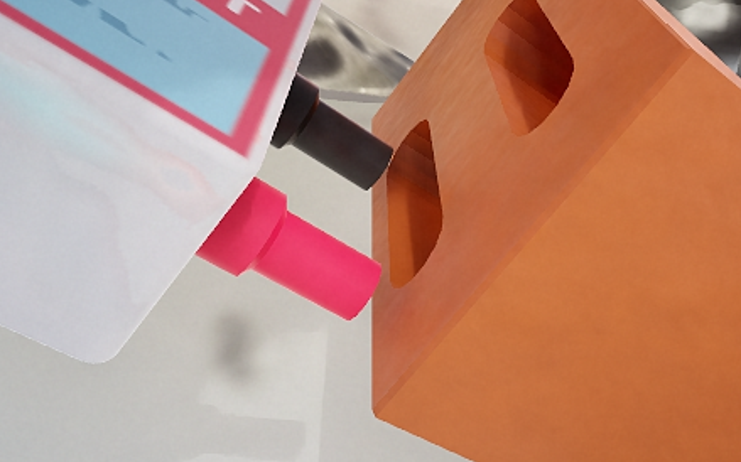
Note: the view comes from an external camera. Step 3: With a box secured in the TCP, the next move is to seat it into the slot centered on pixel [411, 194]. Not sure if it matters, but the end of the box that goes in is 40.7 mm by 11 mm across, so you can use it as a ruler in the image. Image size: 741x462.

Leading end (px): [371, 223]
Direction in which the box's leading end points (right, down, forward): [0.76, 0.51, 0.41]
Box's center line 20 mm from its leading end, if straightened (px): [238, 148]
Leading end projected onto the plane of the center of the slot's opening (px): [400, 240]

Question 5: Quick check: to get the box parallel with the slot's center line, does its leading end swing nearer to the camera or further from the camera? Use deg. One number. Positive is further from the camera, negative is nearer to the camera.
1

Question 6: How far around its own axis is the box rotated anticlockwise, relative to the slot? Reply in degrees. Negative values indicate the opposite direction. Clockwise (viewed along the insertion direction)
-5

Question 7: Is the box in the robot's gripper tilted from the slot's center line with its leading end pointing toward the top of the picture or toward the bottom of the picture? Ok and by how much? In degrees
Down, 1°

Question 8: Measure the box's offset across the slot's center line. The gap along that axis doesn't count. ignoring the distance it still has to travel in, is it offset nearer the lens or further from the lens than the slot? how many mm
nearer the lens, 6.7 mm

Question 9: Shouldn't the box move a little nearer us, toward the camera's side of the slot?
No

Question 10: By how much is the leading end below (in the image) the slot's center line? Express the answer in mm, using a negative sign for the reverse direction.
6.4

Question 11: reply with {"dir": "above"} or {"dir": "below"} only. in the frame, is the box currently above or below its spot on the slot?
{"dir": "below"}
